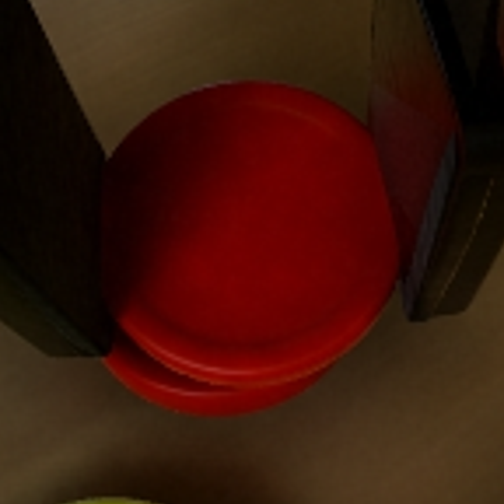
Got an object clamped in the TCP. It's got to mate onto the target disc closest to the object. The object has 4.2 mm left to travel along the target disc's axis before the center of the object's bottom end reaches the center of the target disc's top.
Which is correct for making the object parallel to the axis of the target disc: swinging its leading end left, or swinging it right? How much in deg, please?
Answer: 3° left
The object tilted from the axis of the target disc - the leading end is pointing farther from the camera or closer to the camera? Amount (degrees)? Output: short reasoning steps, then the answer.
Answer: Leading end at x=248, y=236
10 mm back along its center line: x=239, y=198
If it were straight, that would be at x=240, y=172
The difference has a component of 22.5 px closer to the camera
At about 8.2 px/mm, that's 22.5 / 8.2 = 2.7 mm
Its rear end leans asin(2.7 / 10) = 16° that way, so its leading end points farther from the camera
So: 16° farther
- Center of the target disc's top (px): x=217, y=262
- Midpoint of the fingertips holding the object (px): x=250, y=248
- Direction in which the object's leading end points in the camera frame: [0.01, 0.42, 0.91]
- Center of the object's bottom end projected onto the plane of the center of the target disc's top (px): x=251, y=259
